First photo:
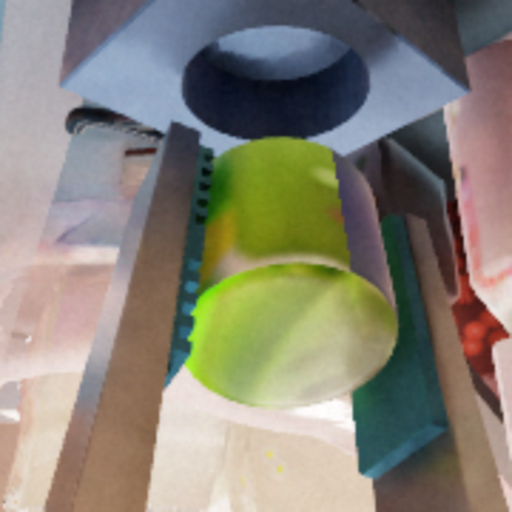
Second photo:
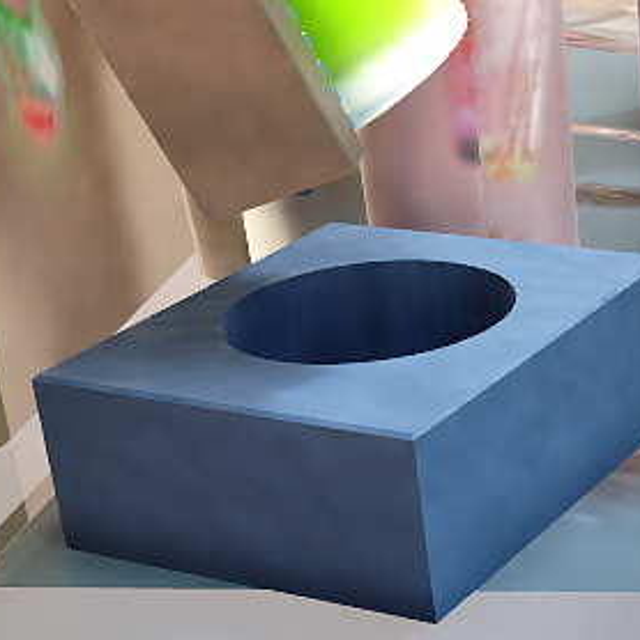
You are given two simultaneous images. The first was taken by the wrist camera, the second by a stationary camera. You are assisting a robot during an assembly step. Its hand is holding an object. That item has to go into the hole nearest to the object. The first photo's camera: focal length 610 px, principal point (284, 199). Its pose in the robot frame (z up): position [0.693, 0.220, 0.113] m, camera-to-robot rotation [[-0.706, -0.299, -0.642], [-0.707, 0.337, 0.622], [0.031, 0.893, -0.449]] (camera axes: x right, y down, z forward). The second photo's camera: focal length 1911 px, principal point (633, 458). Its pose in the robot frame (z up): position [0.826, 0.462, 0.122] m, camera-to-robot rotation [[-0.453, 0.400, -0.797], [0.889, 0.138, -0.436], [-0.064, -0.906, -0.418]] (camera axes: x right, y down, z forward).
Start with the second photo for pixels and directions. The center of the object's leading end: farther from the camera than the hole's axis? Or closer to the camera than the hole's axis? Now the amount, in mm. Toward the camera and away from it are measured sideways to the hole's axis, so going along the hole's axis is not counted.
closer, 0.2 mm
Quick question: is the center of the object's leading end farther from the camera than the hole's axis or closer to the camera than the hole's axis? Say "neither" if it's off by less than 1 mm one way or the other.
neither
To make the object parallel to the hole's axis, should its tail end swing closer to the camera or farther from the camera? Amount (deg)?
farther, 2°
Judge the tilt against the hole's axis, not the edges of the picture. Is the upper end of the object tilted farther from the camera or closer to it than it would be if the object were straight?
closer
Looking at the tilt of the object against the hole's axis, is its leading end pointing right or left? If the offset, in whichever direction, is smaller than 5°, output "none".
right
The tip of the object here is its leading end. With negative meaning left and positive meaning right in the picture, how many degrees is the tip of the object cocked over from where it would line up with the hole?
27°
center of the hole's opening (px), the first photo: (275, 92)
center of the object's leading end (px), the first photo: (277, 218)
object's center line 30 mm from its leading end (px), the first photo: (287, 327)
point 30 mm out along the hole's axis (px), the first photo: (279, 208)
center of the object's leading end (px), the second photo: (348, 95)
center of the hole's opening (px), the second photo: (368, 308)
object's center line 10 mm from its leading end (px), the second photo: (307, 35)
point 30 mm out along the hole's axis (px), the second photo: (342, 108)
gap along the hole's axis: 31.9 mm
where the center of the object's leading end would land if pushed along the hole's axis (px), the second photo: (375, 308)
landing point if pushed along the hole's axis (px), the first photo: (274, 95)
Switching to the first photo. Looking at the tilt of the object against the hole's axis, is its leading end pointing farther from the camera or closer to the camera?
farther
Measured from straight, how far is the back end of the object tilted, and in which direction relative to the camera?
27°, toward the camera
